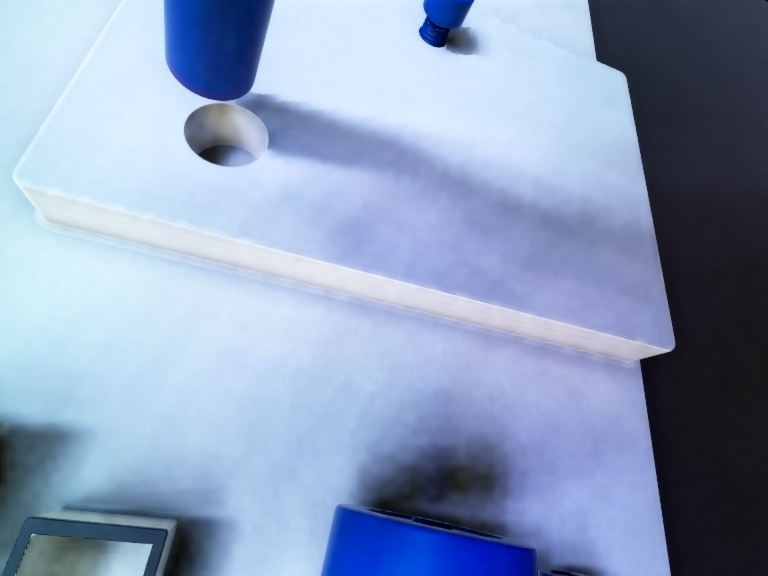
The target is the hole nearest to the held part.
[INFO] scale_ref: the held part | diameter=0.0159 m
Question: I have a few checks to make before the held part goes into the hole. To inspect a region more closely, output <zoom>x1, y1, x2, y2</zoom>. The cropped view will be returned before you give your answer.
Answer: <zoom>80, 0, 340, 260</zoom>
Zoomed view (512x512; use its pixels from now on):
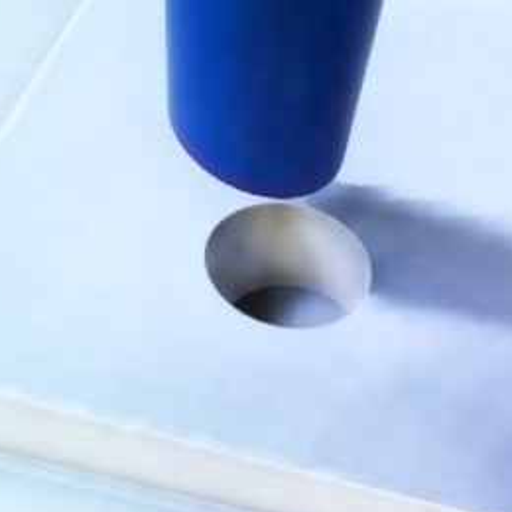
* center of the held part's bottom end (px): (259, 128)
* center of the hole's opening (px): (290, 263)
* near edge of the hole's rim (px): (294, 327)
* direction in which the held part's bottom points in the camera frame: [-0.44, 0.23, 0.87]
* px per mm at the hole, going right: 9.8
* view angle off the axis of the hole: 41.0°
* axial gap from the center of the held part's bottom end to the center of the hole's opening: 13 mm
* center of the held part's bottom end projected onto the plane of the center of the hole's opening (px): (266, 224)
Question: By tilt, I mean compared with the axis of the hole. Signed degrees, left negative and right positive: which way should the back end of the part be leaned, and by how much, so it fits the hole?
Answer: -6.9°
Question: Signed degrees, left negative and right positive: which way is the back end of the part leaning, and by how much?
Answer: +6.9°
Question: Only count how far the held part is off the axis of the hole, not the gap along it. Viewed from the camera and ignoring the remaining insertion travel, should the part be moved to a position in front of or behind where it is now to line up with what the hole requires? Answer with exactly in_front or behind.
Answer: in_front
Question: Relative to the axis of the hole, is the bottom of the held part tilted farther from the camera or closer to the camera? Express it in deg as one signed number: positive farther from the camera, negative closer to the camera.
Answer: 8.6
